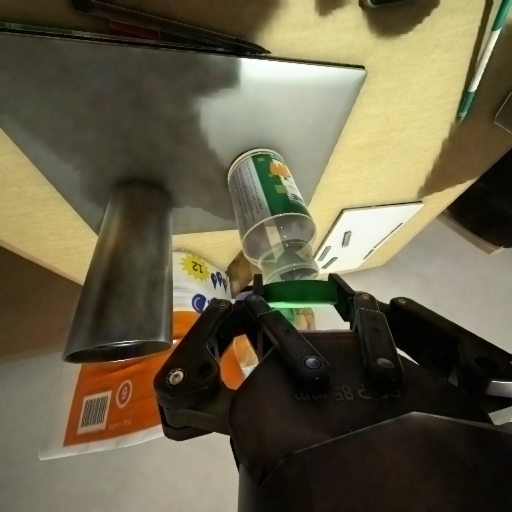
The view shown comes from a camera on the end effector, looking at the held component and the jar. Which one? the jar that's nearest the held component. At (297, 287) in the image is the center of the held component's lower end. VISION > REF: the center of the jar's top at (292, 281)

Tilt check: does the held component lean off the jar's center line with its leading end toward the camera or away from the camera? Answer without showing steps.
toward
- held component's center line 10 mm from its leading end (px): (298, 300)
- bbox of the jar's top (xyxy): [265, 267, 319, 292]
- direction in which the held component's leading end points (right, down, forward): [-0.01, -0.95, 0.32]
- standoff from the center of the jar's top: 14.7 mm
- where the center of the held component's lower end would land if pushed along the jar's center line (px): (291, 271)
